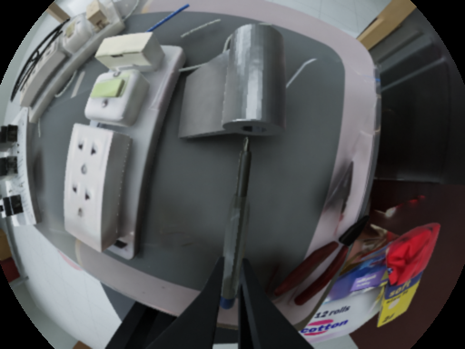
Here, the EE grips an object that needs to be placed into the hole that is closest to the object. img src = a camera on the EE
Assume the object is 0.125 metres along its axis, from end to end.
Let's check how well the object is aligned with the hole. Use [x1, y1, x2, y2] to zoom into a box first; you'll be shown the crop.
[150, 100, 300, 250]
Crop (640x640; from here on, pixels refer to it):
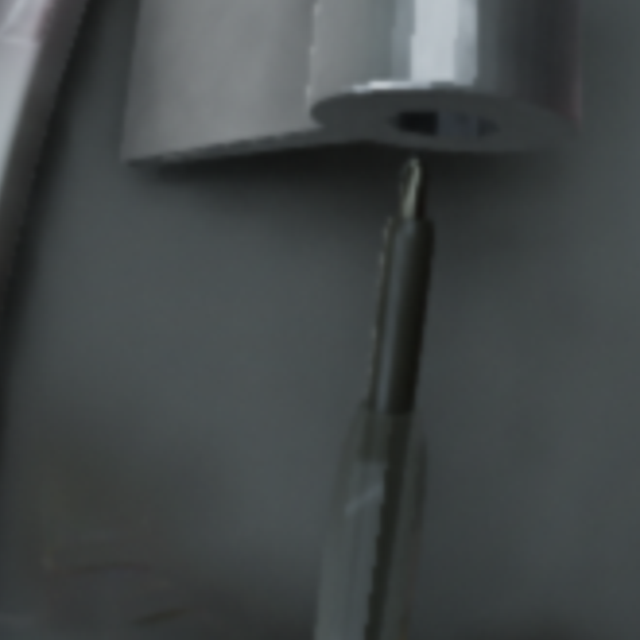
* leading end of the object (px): (419, 145)
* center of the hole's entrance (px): (443, 125)
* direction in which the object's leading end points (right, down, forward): [0.10, -0.97, -0.24]
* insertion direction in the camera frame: [0.08, -1.00, -0.05]
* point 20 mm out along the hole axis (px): (430, 295)
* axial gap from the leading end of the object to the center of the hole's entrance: 4 mm
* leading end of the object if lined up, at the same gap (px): (440, 155)
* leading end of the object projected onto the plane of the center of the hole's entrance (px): (421, 112)
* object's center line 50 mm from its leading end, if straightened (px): (381, 588)
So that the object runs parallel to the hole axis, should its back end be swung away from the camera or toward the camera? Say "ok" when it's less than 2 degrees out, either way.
toward
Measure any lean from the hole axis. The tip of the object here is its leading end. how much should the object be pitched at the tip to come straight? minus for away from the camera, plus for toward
-11°
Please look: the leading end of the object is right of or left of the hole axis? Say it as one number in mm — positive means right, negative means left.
-2
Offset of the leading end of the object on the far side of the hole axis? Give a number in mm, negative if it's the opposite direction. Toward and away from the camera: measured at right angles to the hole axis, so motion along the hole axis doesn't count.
-6
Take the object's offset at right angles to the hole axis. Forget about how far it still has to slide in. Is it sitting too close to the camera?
Yes
